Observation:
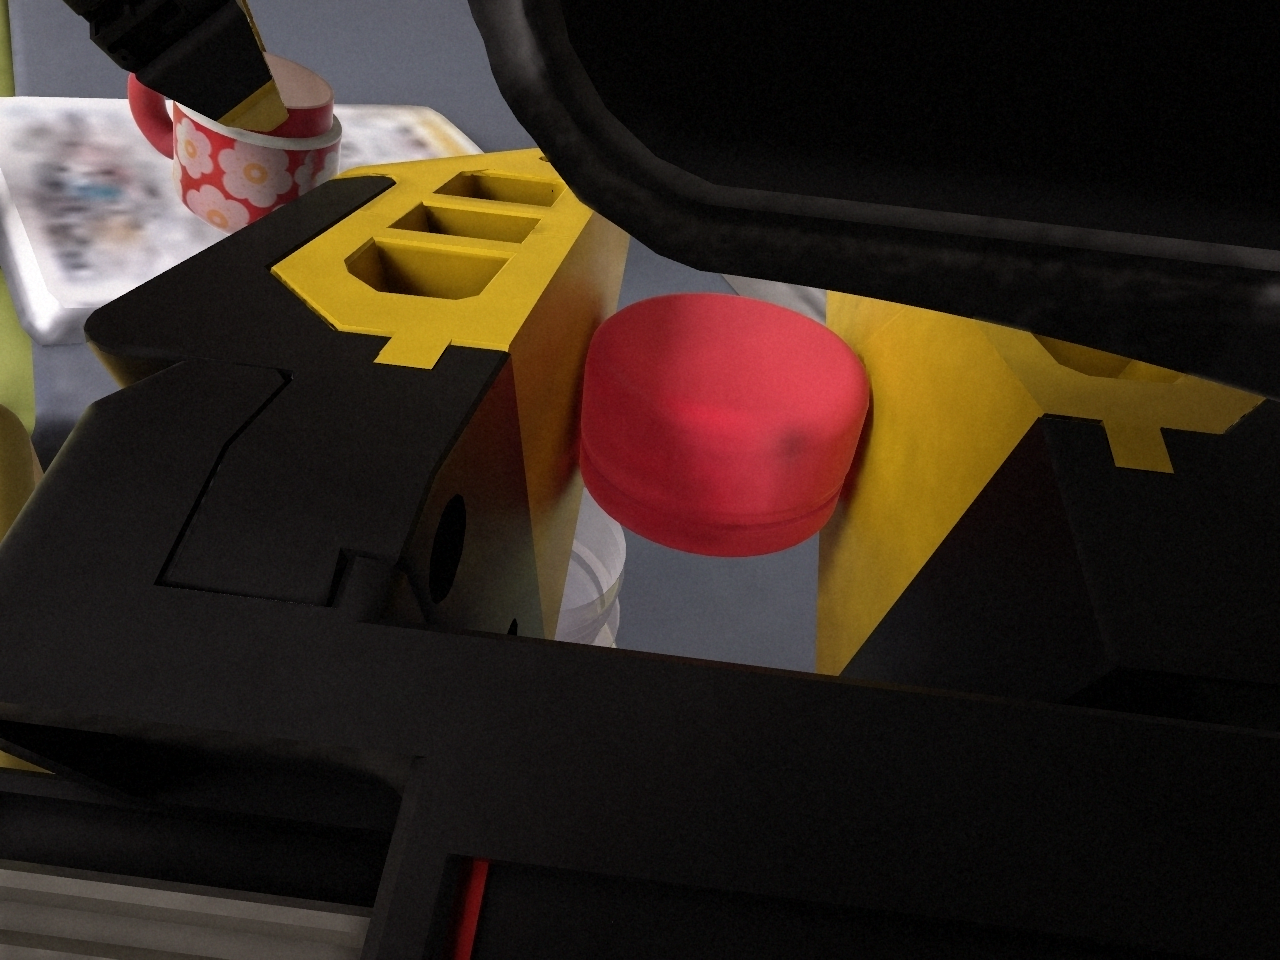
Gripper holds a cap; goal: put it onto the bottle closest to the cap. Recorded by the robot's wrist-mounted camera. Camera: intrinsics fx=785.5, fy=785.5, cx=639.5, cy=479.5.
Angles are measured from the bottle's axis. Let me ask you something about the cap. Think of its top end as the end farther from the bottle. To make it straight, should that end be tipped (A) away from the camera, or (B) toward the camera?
B
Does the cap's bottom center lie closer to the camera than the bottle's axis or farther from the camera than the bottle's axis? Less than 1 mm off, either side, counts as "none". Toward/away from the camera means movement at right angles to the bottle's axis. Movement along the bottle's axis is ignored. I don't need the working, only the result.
closer
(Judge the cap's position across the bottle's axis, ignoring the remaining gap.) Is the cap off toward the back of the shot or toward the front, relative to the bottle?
Toward the front
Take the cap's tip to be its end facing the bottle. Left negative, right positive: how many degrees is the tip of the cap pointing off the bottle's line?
11°
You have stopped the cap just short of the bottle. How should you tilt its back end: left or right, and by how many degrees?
Right, 11°
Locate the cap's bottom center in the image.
(708, 470)
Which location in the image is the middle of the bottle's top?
(535, 549)
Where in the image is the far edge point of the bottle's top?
(562, 487)
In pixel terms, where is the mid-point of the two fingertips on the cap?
(737, 201)
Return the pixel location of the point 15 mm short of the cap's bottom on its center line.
(728, 361)
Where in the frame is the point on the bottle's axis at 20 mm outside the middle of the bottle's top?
(560, 456)
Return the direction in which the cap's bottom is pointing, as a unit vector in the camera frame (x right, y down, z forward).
[-0.09, 0.79, 0.61]
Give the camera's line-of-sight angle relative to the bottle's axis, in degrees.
40 deg
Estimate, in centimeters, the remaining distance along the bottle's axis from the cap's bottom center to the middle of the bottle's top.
3.1 cm
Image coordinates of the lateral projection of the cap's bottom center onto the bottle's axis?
(576, 395)
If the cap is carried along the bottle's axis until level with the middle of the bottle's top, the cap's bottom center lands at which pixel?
(642, 614)
